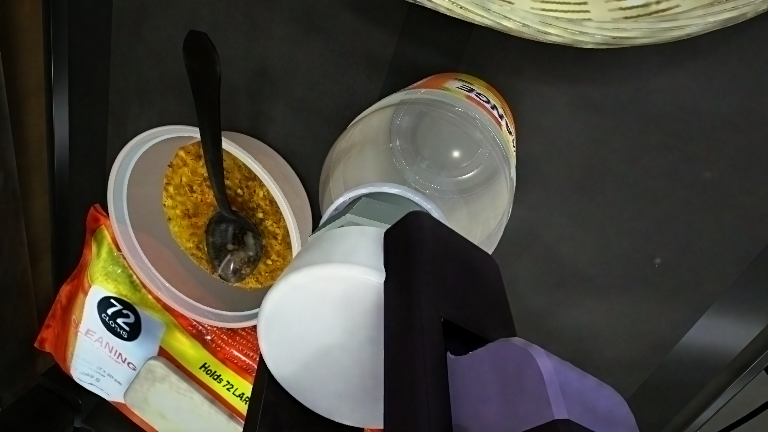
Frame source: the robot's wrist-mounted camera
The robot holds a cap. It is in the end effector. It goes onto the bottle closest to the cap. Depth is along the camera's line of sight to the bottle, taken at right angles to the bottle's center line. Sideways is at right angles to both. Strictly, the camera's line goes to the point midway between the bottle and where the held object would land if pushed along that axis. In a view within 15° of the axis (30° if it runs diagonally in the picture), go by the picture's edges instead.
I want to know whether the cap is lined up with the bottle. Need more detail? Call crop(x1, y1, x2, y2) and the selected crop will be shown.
crop(250, 130, 540, 420)
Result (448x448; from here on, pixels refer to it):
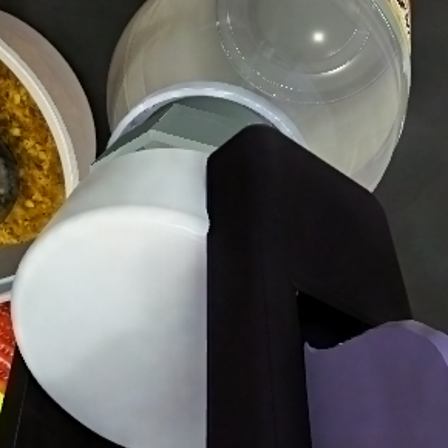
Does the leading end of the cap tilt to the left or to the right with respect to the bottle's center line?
Left
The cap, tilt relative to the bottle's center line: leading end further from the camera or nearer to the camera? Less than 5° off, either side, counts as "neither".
neither
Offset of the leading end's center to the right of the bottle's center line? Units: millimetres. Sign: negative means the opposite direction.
4.1
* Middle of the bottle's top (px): x=175, y=227
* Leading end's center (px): x=186, y=271
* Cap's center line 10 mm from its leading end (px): x=163, y=325
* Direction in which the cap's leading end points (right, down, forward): [0.23, -0.41, 0.88]
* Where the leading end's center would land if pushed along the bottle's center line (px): x=207, y=233
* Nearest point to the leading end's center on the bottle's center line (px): x=151, y=265
